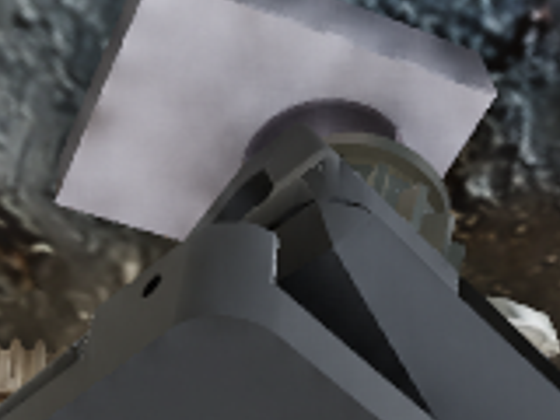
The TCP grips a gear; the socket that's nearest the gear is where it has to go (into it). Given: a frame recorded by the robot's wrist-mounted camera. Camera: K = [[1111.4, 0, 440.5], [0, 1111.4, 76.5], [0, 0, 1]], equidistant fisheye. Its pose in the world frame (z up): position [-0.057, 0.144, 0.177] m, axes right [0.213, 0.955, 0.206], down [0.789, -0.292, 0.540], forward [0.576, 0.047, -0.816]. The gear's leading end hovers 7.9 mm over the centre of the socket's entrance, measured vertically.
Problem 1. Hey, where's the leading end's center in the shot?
(367, 196)
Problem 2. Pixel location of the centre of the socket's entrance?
(324, 168)
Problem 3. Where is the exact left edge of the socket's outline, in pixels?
(243, 185)
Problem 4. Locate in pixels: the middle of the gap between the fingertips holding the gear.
(349, 216)
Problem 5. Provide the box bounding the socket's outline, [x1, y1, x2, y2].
[241, 98, 406, 231]
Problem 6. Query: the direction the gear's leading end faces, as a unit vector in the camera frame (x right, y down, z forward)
[0.17, -0.59, 0.79]
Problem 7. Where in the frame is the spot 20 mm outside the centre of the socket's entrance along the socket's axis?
(339, 239)
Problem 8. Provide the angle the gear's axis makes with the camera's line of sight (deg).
45
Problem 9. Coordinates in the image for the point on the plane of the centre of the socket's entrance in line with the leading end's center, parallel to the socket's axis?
(360, 169)
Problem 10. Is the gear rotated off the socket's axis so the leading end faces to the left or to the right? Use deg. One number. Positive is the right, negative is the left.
22
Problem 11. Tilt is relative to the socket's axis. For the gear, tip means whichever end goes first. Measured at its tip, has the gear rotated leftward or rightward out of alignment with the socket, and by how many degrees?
Rightward, 22°
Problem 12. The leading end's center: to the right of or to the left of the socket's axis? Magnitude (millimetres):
6 mm right
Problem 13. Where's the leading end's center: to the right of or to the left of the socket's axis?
Right
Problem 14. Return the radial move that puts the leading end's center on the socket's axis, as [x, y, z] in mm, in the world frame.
[-2.8, -6.2, 0.0]
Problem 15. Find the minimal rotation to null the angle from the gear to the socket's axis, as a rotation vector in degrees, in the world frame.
[-22, 1, 0]
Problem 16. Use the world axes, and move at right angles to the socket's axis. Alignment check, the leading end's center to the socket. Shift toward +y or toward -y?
-y
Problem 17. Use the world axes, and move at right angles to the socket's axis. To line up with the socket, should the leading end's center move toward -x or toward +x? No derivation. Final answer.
-x
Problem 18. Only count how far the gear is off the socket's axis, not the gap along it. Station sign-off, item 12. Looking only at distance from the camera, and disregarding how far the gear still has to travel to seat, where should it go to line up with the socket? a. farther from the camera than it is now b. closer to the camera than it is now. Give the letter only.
b
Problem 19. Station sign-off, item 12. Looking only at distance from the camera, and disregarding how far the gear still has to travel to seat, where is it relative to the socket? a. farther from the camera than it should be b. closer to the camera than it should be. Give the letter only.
a
